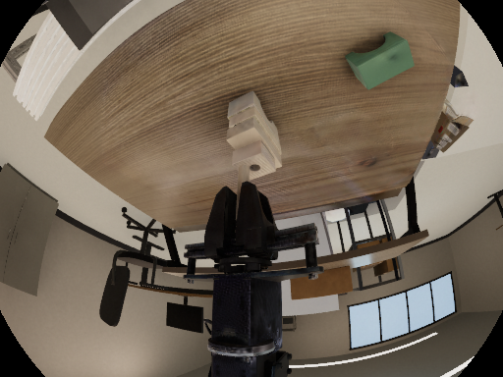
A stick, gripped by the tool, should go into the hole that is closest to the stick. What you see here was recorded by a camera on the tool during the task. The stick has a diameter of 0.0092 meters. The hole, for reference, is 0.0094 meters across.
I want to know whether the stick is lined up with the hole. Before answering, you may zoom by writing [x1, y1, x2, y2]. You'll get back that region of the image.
[180, 120, 280, 220]
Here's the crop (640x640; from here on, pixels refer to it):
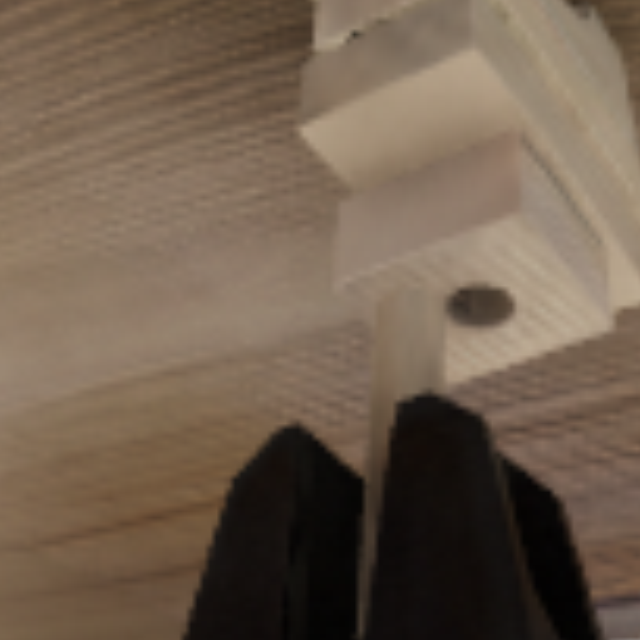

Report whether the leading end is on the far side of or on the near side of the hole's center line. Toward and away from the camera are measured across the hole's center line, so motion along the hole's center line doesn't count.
near side

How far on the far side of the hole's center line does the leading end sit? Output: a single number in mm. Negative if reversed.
-8.1
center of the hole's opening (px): (480, 309)
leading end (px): (410, 309)
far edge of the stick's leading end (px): (411, 330)
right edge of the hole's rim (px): (515, 308)
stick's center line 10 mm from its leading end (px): (408, 370)
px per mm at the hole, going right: 7.1
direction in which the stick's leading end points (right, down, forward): [0.01, -0.84, 0.55]
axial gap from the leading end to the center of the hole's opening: 6.3 mm
